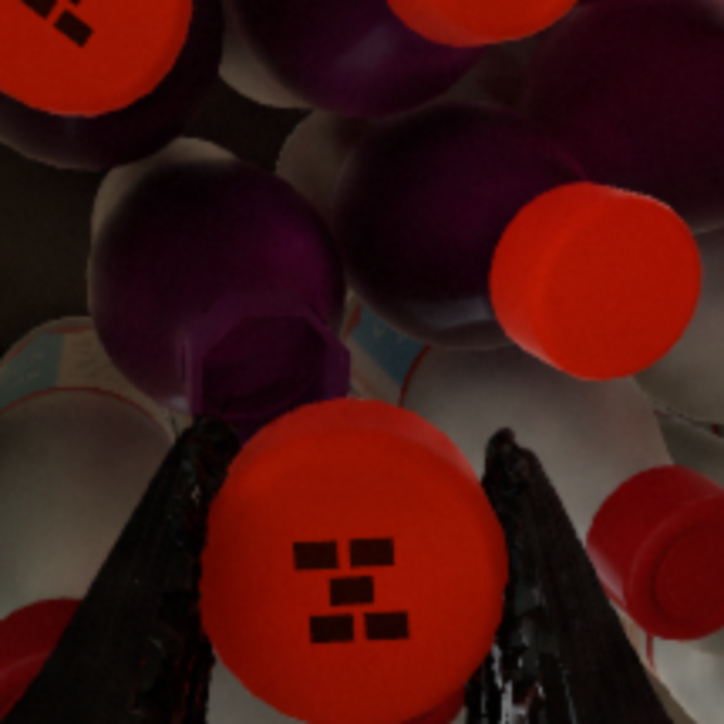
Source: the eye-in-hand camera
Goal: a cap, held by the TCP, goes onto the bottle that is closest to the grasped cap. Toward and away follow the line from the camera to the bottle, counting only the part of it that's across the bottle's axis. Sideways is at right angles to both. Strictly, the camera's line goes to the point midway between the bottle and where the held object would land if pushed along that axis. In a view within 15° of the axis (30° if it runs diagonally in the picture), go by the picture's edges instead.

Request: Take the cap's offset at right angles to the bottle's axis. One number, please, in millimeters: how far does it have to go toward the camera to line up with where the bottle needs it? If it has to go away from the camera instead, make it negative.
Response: +5.2 mm

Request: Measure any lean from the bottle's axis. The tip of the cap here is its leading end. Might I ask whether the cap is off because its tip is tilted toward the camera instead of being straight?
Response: No

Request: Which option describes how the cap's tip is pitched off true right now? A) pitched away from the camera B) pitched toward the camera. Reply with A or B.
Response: A

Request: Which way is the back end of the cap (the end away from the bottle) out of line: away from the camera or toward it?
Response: Toward it

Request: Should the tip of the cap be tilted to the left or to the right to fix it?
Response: The tip should be tilted to the left.

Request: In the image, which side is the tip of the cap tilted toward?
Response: Right
